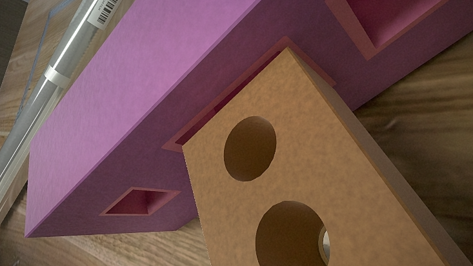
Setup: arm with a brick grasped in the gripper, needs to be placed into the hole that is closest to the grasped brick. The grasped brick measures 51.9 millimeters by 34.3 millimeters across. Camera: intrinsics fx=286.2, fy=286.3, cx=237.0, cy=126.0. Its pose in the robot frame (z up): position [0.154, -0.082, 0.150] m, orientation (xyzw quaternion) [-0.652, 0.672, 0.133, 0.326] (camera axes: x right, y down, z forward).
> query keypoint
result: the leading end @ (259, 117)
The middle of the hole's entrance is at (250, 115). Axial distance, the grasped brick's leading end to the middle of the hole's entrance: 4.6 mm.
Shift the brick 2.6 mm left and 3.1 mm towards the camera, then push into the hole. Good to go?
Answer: Not yet. That move goes the wrong way. Tilt the brick's back end 6° away from the camera, pivoting on its leading end. Shift the brick 2.6 mm left and 3.1 mm away from the camera. Then push it straight in.
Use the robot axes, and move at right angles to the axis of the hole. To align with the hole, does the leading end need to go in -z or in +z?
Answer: -z
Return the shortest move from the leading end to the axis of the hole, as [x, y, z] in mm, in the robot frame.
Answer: [-1.7, 3.1, -1.8]
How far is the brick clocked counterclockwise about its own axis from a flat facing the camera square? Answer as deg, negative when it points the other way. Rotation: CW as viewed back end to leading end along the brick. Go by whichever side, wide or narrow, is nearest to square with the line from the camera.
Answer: 23
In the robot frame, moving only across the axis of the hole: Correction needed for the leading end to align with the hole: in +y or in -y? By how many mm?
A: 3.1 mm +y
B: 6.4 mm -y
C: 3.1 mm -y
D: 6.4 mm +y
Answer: A
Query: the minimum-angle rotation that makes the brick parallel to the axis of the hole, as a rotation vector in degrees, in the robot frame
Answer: [2, -5, -3]
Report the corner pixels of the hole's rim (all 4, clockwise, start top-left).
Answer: (174, 142), (278, 50), (324, 88), (232, 157)
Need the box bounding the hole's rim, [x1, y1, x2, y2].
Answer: [174, 50, 324, 157]
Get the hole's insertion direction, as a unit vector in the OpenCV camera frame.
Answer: [-0.33, -0.79, 0.52]
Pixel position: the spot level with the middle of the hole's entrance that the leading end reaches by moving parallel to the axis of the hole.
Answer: (254, 108)
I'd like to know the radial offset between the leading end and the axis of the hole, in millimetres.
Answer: 4.0
